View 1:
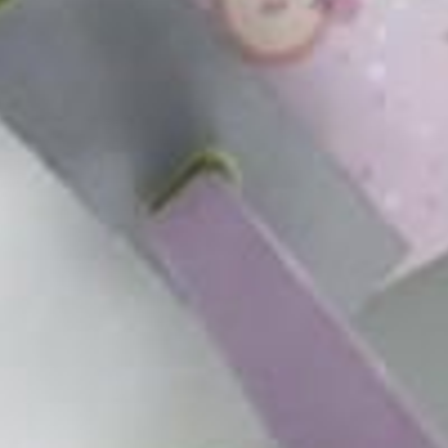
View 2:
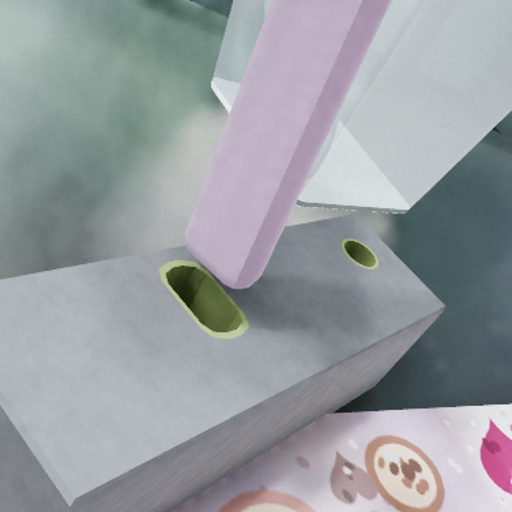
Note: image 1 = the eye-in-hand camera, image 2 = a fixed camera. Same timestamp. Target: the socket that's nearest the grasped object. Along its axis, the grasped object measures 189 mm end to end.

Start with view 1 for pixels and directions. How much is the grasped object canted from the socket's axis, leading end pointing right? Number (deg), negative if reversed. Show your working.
Leading end at x=186, y=205
50 mm back along its center line: x=276, y=333
If it were straight, that would be at x=319, y=301
The difference has a component of 42.2 px left
At about 7.13 px/mm, that's 42.2 / 7.13 = 5.9 mm
Its back end leans asin(5.9 / 50) = 7° that way, so its leading end points right
=> 7
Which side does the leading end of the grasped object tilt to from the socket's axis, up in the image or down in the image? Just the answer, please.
up
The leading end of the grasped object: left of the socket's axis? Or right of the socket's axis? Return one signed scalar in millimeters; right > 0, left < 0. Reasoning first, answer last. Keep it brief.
Leading end at x=186, y=205, socket at x=192, y=198
Gap along the axis ≈ 4.9 mm
Pushed straight in, it lands at x=176, y=198
Its miss has a component of 16.0 px left
Scale that way ≈ 5.79 px/mm
Offset = 16.0 / 5.79 = 2.8 mm
=> -2.8
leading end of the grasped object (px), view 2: x=217, y=268
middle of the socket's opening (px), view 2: x=204, y=298
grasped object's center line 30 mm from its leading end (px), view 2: x=284, y=105
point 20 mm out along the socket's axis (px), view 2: x=253, y=210
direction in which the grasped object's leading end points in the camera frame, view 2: [-0.43, 0.74, 0.51]
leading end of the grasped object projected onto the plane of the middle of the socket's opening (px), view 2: x=206, y=288
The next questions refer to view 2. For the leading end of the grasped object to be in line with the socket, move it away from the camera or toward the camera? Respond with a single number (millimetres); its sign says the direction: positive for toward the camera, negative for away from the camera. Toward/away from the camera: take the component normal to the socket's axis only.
2.7
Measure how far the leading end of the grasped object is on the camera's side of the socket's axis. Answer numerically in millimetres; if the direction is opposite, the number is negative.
-2.7
